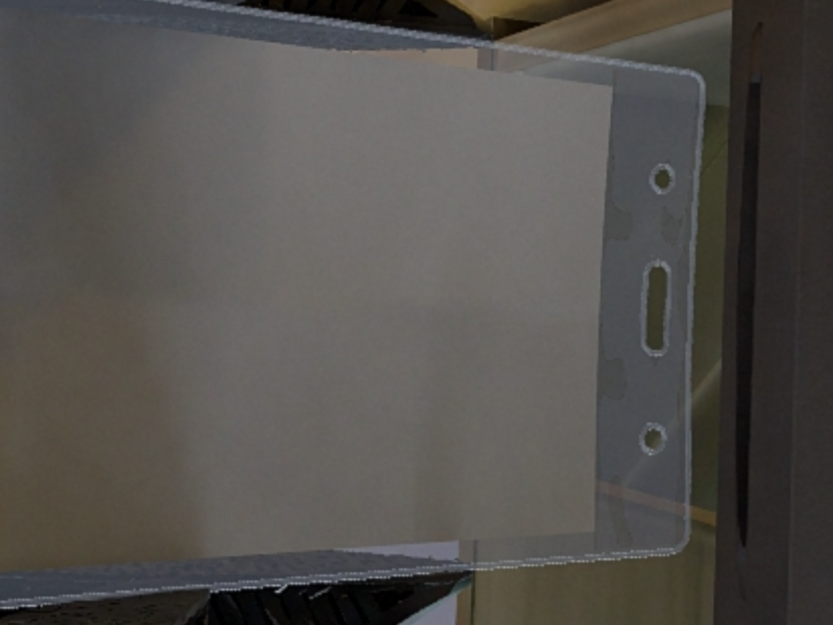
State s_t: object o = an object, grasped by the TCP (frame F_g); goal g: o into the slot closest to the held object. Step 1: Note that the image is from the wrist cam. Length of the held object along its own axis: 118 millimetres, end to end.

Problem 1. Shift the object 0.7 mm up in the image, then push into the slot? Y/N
No. Swing the object's tail end 5° farther from the camera, pivoting on its leading end. Then make that move, and slide it straight in.
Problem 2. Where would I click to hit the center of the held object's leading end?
(695, 309)
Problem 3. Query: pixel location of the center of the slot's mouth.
(745, 306)
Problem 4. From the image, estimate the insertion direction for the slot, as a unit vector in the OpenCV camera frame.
[0.87, 0.07, 0.48]
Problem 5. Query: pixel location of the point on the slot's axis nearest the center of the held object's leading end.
(695, 304)
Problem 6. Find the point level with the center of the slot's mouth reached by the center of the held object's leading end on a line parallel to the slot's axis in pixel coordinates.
(745, 310)
